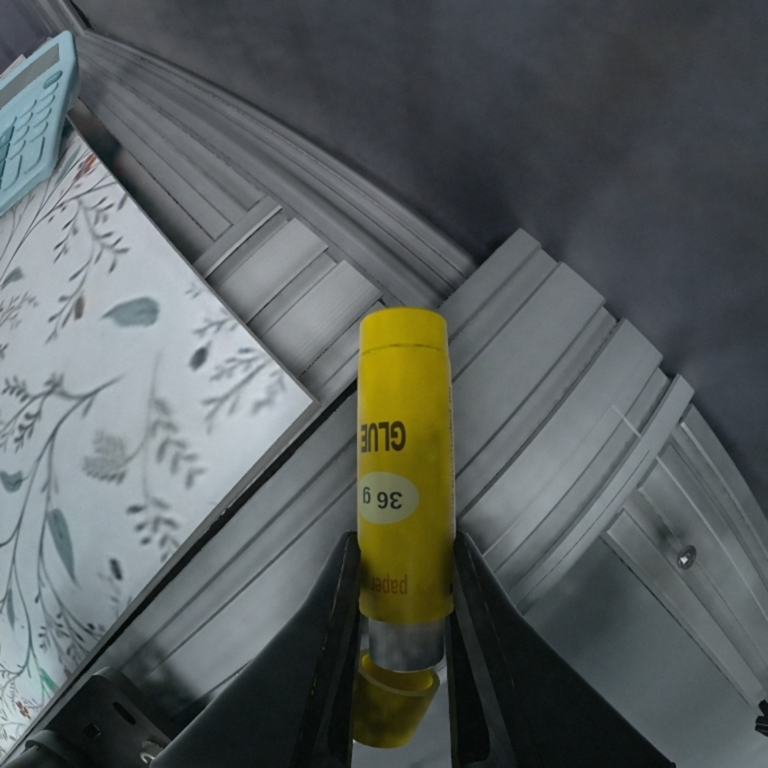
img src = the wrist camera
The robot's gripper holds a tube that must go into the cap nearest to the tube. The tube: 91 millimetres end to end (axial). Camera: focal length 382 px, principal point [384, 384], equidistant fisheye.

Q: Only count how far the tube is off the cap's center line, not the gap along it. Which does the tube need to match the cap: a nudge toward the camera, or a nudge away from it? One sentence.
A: It needs a nudge away from the camera.
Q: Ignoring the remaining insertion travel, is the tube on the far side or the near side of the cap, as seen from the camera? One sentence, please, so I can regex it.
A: It is on the near side.
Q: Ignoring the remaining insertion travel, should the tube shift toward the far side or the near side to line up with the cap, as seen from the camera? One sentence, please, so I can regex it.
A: It should shift toward the far side.
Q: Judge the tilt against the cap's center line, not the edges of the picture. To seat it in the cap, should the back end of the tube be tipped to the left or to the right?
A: right
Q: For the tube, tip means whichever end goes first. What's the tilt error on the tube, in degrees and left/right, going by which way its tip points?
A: 19.2° right
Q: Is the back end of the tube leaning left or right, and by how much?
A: Left, 19.2°
